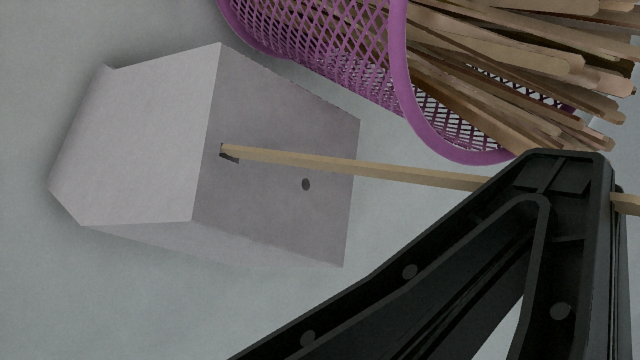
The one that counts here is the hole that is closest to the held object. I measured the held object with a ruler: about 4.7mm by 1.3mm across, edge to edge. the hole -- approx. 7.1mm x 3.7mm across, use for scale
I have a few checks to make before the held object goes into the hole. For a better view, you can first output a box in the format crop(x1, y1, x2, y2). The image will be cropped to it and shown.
crop(150, 80, 320, 250)
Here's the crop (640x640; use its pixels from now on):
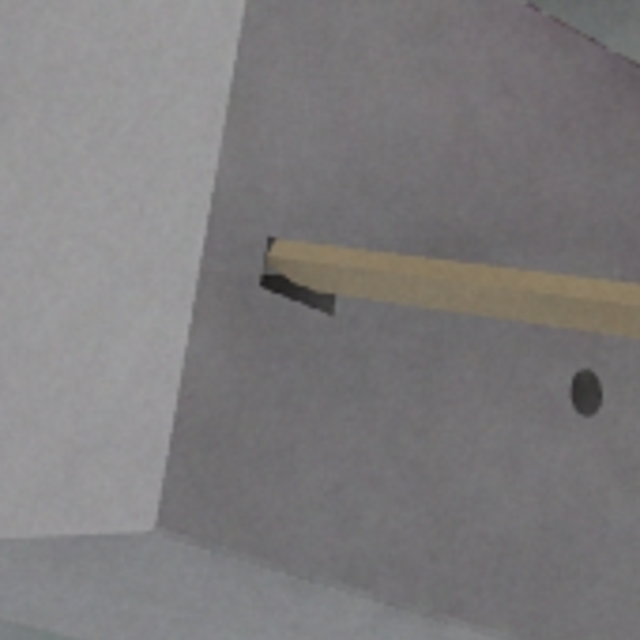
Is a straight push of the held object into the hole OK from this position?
No. Tilt the held object's back end 9° up in the image and 10° away from the camera, pivoting on its leading end. Roll it 13° counterclockwise, as seen from its back end. Shift the held object 1.0 mm down in the image and 6.9 mm away from the camera. Then push it straight in.
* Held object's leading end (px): [283, 263]
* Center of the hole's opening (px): [301, 276]
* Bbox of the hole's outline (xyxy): [259, 235, 341, 316]
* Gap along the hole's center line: 5.7 mm
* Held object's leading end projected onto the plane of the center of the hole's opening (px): [226, 271]
